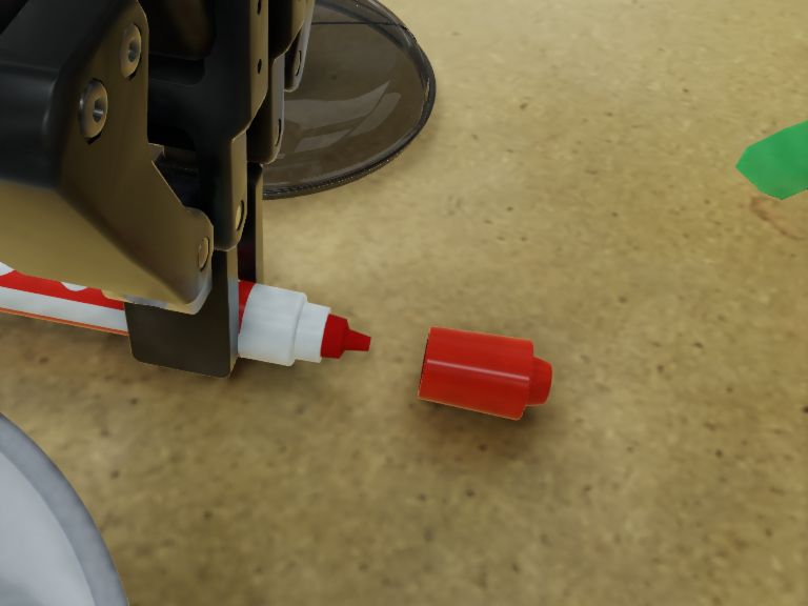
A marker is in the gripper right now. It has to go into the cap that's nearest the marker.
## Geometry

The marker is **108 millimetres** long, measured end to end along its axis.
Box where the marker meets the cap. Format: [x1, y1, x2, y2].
[190, 210, 490, 510]
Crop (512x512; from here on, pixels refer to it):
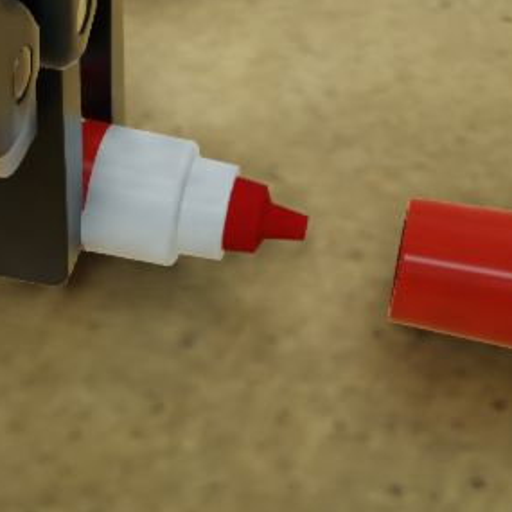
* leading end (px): (306, 228)
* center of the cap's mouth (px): (398, 258)
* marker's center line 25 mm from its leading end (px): (115, 190)
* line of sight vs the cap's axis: 88°
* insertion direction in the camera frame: [0.98, 0.18, -0.01]
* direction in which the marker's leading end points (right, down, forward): [0.98, 0.19, 0.00]
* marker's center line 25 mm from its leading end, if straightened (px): (115, 194)
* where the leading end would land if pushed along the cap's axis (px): (401, 245)
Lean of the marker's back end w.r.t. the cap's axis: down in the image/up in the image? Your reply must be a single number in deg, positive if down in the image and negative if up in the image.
-1
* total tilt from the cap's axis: 1°
